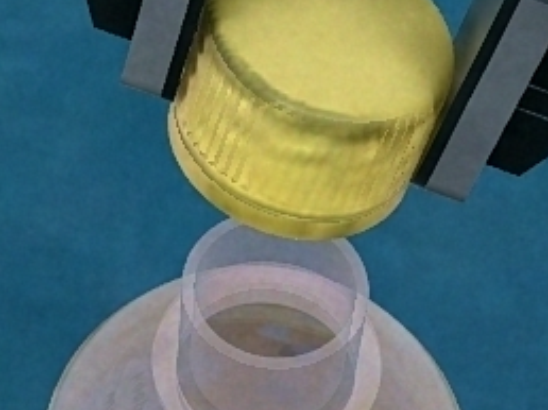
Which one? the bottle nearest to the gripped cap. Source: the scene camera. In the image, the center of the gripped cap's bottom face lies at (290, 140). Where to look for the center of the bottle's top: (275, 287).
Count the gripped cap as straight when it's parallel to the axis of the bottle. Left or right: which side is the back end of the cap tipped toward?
Right

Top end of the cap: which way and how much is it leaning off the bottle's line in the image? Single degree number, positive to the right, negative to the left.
9.1°

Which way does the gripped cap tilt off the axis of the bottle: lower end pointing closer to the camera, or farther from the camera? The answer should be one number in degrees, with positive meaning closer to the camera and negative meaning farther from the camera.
6.8

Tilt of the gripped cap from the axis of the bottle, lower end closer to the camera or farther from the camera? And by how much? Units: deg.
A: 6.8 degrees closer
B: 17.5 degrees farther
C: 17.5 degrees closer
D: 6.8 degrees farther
A

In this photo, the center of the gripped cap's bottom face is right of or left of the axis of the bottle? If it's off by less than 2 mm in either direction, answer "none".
none

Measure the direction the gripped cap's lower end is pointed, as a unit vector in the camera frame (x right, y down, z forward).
[-0.22, 0.58, 0.78]

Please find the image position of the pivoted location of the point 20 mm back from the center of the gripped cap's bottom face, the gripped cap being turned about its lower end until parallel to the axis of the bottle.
(304, 39)

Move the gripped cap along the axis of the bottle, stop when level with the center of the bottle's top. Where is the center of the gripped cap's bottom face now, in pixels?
(271, 285)

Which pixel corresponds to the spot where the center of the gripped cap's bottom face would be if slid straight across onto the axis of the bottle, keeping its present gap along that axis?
(295, 142)
